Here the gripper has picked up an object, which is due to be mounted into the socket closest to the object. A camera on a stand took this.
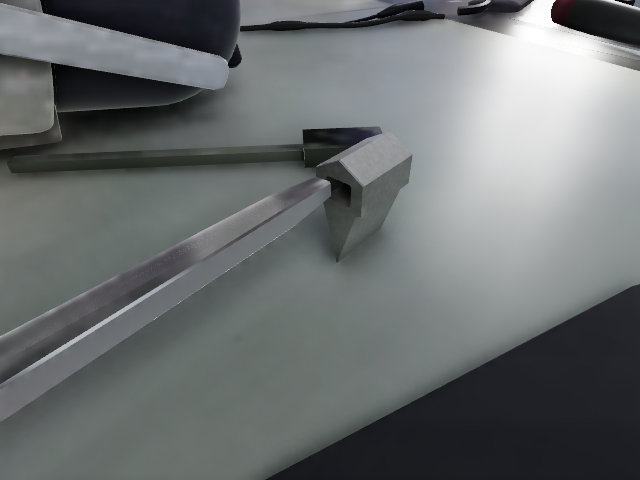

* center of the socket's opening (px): [338, 191]
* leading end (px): [323, 186]
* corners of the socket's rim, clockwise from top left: [326, 174], [351, 185], [350, 208], [326, 196]
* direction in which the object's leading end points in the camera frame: [0.67, -0.47, 0.58]
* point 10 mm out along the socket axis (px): [314, 206]
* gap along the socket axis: 5 mm
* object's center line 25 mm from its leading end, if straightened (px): [255, 227]
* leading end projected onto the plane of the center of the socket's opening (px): [334, 179]

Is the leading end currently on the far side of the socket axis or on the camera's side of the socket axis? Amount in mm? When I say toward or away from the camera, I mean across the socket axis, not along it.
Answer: 1 mm to the camera's side

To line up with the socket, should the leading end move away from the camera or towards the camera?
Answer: away

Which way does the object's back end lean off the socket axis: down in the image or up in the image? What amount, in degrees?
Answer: 0°

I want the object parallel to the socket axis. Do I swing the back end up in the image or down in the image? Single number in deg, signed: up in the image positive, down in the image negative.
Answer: 0

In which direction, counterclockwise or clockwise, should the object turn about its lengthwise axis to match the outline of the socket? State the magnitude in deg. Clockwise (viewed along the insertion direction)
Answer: 4° clockwise

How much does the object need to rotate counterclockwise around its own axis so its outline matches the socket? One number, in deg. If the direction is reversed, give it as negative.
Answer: -4
